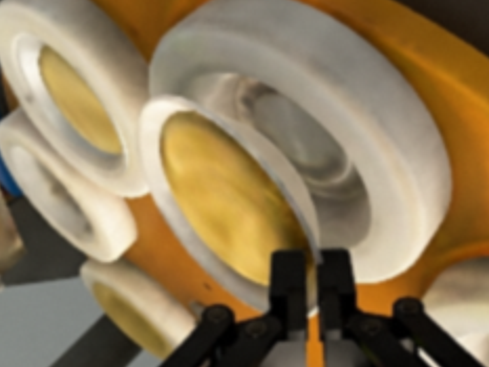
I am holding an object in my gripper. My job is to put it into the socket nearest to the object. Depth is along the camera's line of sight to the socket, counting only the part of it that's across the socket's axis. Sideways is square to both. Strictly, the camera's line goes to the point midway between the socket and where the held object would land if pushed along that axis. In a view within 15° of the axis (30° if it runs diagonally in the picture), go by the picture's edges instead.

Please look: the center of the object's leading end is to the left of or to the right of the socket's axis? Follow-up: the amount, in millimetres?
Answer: 0.6 mm right

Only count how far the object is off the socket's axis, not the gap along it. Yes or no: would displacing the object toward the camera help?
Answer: No

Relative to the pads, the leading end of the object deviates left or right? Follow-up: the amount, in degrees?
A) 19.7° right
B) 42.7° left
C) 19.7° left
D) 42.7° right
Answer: D

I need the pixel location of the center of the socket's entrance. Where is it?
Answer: [272, 169]

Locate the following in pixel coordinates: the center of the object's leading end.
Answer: [256, 188]

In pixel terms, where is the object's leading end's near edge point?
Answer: [288, 155]

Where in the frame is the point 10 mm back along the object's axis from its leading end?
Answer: [231, 207]

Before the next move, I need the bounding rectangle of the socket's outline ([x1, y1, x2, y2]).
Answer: [186, 73, 369, 252]

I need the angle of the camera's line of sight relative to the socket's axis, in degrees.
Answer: 60.0

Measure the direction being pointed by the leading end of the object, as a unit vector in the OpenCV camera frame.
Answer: [0.66, -0.39, 0.64]

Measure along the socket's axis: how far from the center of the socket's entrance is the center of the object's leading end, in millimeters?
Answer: 12.0 mm

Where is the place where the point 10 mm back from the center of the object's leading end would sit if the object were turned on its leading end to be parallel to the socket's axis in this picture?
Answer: [234, 210]

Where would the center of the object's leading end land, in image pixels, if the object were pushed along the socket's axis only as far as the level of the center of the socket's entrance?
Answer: [281, 162]

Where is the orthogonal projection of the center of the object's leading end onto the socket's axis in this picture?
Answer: [247, 194]
